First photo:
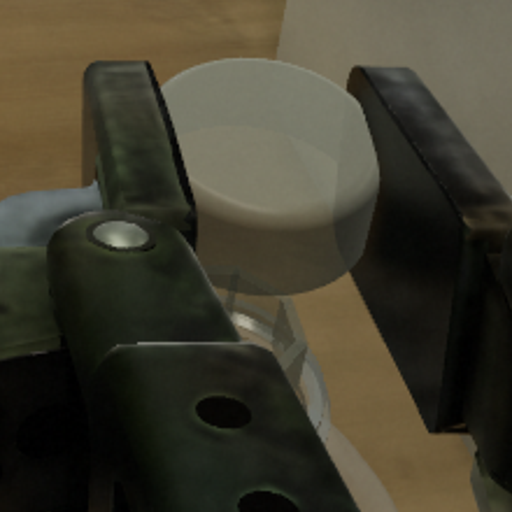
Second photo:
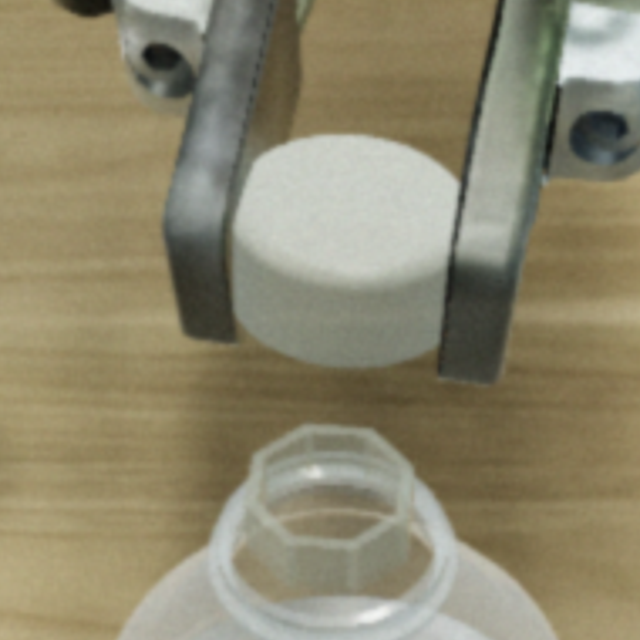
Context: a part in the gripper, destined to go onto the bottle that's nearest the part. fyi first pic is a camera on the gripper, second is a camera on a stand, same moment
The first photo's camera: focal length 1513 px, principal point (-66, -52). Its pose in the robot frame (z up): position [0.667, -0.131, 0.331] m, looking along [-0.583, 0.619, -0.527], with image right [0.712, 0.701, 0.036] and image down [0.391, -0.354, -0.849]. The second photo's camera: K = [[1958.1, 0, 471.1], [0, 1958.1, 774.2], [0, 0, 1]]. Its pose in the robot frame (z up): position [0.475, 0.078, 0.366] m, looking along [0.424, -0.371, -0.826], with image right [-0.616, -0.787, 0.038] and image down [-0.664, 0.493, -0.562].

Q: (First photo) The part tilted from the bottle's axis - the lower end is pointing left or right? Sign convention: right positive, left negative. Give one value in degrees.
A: 1
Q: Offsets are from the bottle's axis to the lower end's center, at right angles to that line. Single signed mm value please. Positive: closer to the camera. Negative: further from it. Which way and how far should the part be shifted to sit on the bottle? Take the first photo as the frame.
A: -6.4
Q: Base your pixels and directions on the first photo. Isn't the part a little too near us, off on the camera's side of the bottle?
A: Yes
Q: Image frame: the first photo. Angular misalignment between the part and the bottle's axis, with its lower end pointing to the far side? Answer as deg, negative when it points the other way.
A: 5
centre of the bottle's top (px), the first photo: (223, 321)
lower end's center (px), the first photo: (250, 205)
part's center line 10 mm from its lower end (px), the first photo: (262, 138)
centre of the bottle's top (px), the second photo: (329, 485)
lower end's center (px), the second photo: (347, 290)
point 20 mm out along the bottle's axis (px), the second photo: (325, 356)
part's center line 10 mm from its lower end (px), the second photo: (350, 211)
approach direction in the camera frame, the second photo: [-0.04, 0.56, 0.83]
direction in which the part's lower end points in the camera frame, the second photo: [-0.09, 0.62, 0.78]
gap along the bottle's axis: 23.8 mm
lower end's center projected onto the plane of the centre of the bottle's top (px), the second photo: (350, 446)
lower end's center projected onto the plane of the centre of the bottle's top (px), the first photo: (220, 360)
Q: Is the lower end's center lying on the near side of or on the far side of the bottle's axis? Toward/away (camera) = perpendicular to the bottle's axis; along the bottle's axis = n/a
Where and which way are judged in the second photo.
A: far side
